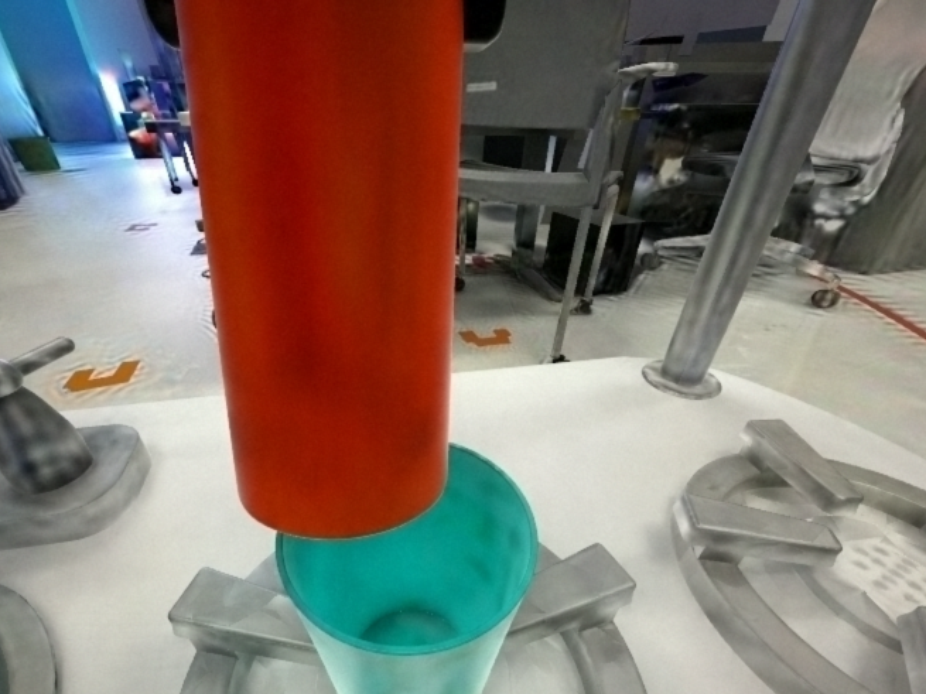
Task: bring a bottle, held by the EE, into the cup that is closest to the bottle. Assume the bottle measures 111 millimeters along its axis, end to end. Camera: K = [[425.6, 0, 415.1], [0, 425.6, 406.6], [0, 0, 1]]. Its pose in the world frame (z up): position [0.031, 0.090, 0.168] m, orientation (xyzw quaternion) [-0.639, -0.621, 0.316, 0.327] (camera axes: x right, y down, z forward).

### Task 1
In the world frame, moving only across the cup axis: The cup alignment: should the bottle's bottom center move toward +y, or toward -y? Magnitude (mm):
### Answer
+y, 11 mm
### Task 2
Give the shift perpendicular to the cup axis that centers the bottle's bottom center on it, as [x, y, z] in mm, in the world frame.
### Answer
[1.3, 10.8, 0.0]
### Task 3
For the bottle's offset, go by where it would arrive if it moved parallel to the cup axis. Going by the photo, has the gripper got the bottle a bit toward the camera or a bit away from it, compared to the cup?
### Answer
A bit away from the camera, 2 mm.
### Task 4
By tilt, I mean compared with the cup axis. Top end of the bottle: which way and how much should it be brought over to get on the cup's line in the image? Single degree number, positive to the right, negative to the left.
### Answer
-3°
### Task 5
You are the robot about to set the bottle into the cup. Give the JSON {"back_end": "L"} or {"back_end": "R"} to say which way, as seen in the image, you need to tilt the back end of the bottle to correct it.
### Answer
{"back_end": "L"}
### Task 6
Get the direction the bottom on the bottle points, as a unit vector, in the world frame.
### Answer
[0.25, -0.02, -0.97]
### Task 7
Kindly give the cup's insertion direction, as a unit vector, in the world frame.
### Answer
[0.00, 0.00, -1.00]
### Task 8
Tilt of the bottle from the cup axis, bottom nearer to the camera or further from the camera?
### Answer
nearer
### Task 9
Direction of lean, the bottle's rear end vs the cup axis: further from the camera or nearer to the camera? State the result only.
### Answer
further
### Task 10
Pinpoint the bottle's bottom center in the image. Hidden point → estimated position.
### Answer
[346, 478]
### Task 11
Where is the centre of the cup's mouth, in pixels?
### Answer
[407, 519]
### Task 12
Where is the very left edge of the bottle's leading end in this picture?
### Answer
[242, 483]
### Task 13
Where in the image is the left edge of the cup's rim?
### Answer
[282, 531]
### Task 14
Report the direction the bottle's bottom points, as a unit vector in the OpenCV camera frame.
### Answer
[-0.02, 0.93, 0.36]
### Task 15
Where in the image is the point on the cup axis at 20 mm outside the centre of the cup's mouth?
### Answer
[406, 438]
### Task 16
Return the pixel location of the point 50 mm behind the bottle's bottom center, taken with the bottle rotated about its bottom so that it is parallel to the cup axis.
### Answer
[304, 155]
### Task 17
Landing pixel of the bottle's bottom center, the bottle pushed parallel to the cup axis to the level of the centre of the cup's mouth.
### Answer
[351, 514]
